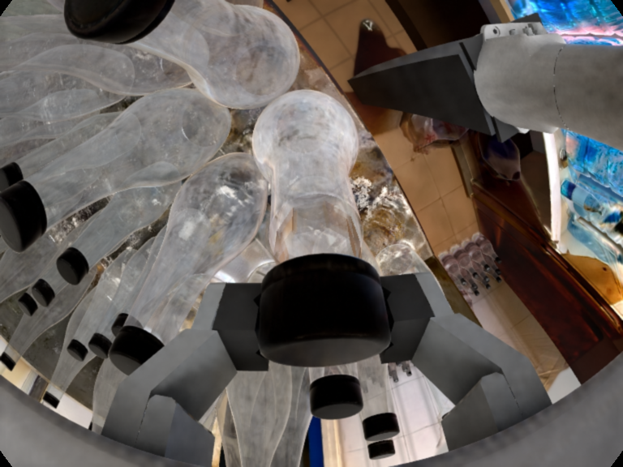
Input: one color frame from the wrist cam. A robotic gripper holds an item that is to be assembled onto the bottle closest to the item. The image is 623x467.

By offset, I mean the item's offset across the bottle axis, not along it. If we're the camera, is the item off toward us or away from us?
away from us
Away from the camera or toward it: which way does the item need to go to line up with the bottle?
toward
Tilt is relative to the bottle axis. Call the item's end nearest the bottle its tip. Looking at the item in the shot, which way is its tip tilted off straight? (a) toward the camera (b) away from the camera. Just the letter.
a
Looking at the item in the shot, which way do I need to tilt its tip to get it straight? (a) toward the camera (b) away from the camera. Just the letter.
b
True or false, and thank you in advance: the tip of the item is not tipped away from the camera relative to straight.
True
